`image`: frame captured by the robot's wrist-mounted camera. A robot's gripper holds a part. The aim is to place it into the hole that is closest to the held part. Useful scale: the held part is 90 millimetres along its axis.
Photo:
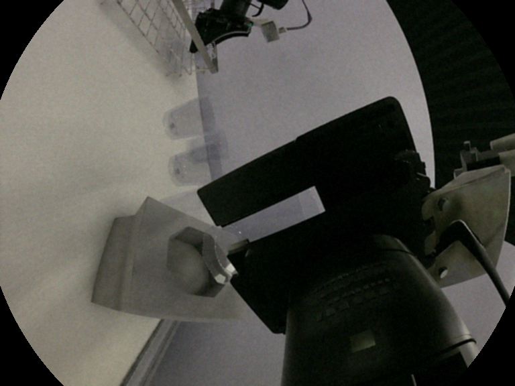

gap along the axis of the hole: 23.2 mm
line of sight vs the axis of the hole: 40.2°
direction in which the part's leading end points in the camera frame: [-0.84, 0.38, 0.37]
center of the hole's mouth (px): (200, 261)
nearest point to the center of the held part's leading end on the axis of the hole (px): (214, 252)

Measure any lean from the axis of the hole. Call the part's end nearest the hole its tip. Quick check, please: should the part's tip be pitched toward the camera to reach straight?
No

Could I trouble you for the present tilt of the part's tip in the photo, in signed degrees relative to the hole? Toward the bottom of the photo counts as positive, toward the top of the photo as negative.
-10.2°

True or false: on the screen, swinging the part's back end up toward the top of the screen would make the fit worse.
False

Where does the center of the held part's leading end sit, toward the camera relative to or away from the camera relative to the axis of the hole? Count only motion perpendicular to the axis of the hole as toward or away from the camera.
away

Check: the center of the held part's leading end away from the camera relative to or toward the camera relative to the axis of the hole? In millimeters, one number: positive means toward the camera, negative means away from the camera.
-13.7
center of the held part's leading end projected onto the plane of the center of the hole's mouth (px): (211, 261)
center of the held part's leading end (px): (226, 253)
